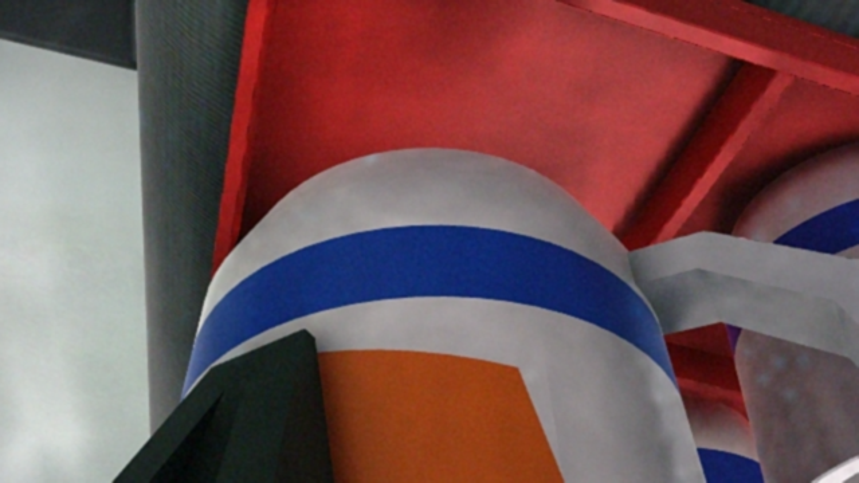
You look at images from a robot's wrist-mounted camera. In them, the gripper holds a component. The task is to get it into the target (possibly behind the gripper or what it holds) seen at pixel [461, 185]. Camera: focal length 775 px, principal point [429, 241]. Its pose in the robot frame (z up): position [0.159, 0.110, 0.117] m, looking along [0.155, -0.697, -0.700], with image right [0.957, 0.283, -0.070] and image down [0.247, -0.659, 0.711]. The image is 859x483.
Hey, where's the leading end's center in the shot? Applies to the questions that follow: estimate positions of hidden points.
[427, 287]

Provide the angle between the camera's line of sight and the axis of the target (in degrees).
41.2 degrees

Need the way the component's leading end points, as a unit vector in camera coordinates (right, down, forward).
[-0.02, -0.71, 0.71]

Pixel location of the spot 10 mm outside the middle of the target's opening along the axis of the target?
[458, 224]

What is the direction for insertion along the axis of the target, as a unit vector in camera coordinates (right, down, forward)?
[0.07, -0.71, 0.70]

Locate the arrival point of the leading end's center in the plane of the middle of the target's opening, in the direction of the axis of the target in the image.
[441, 135]

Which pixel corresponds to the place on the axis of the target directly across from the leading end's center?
[451, 337]

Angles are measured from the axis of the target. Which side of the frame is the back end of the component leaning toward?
Right

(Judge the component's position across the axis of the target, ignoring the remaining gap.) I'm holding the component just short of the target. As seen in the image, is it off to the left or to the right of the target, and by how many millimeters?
To the left, 4 mm

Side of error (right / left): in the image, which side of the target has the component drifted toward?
Left

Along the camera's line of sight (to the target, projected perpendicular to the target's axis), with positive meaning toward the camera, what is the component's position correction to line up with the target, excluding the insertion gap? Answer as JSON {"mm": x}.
{"mm": -11}

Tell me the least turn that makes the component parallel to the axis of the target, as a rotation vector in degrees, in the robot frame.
[2, -5, 0]

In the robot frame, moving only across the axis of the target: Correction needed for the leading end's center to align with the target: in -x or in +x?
+x

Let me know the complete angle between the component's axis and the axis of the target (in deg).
5.2 degrees
